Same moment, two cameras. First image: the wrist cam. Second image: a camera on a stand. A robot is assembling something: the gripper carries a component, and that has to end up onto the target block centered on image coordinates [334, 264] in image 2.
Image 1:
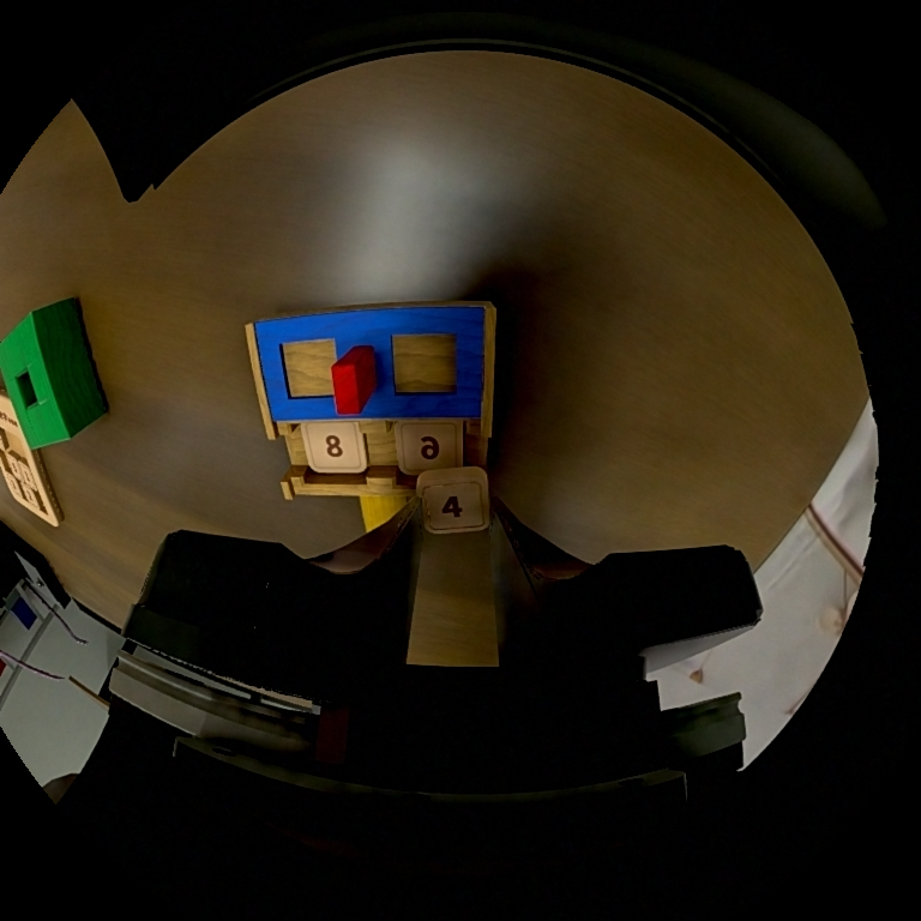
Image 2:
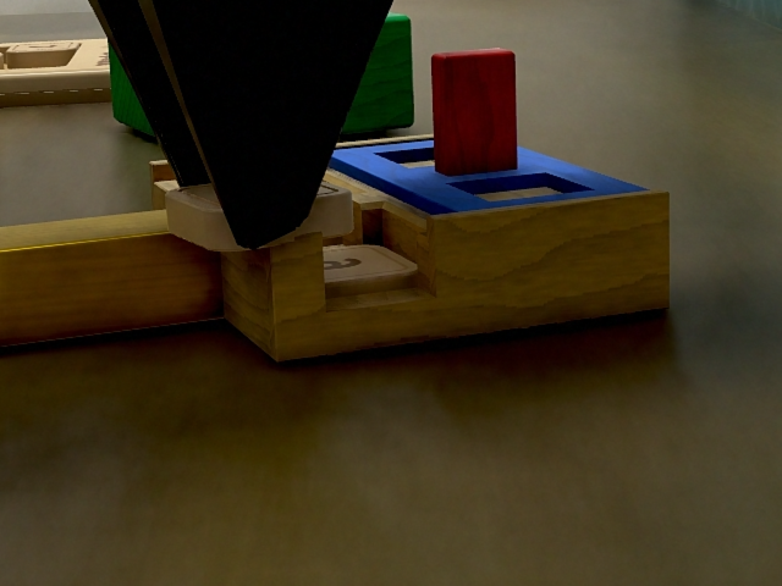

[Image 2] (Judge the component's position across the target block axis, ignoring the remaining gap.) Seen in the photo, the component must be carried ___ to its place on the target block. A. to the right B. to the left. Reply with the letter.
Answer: A
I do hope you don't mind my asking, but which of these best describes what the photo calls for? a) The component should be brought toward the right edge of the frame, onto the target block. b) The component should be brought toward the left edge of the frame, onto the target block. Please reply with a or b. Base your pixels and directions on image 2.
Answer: a
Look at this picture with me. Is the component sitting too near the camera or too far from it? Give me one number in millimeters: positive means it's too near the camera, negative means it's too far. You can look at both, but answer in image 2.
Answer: +15.1 mm
